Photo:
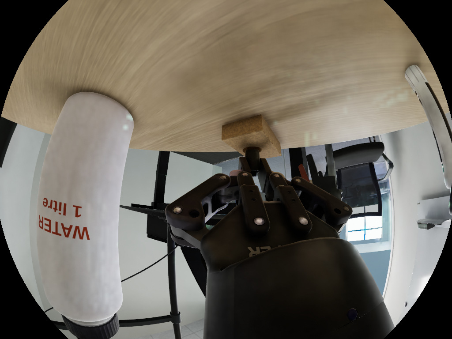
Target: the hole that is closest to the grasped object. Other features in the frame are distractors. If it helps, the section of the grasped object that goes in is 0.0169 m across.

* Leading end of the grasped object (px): [252, 151]
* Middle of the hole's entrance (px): [252, 150]
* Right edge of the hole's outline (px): [261, 150]
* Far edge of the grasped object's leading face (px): [252, 153]
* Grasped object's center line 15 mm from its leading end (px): [252, 164]
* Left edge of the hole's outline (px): [242, 150]
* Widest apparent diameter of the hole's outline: 19 px
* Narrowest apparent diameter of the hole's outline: 7 px
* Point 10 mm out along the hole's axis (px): [252, 158]
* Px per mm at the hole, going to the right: 0.8
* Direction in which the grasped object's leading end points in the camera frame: [0.04, -0.98, 0.18]
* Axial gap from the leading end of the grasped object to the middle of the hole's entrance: 5.1 mm
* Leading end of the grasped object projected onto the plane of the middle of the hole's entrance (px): [252, 146]
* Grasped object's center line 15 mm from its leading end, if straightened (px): [252, 163]

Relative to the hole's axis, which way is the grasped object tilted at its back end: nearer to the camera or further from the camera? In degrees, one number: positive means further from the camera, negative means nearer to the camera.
5

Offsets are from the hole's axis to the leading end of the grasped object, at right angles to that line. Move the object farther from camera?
Yes

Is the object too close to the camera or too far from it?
Too close
